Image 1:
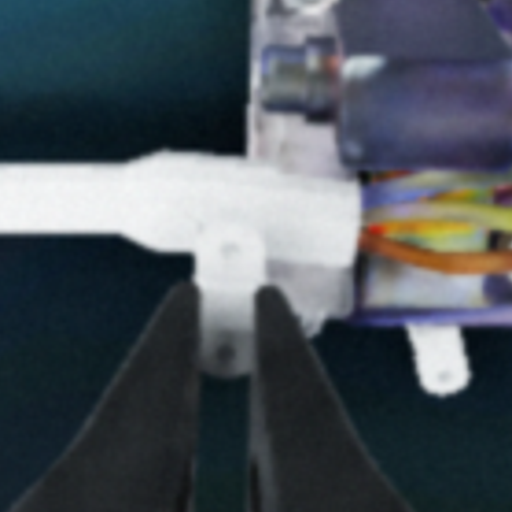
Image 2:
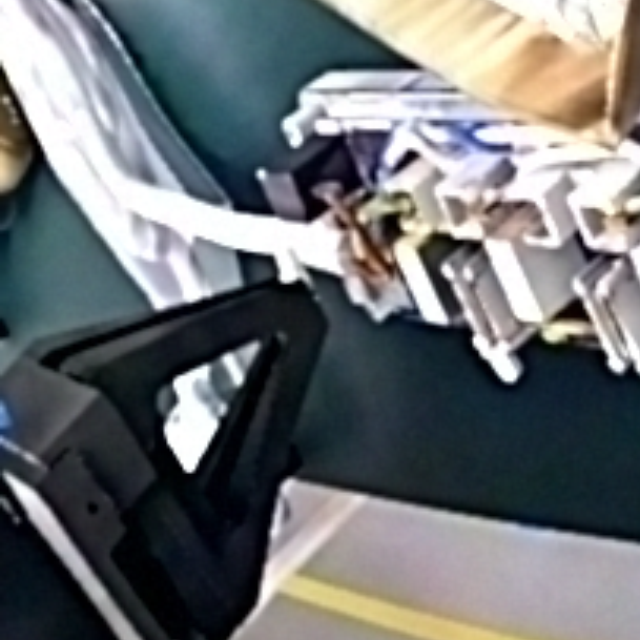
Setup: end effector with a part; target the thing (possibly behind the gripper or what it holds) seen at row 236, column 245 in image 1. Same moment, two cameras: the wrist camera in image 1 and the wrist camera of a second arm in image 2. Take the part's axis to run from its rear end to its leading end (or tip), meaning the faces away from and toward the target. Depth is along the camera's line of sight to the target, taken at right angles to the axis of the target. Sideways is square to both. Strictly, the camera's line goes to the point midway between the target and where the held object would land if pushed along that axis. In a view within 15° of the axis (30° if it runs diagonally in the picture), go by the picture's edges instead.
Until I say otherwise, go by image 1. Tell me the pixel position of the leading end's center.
(228, 285)
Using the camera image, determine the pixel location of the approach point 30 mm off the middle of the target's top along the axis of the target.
(243, 448)
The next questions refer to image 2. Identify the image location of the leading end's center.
(302, 278)
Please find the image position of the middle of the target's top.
(311, 257)
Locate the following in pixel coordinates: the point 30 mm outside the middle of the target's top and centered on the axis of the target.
(232, 323)
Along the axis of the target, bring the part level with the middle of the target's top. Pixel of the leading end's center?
(314, 269)
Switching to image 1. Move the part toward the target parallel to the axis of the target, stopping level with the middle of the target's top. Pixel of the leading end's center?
(229, 260)
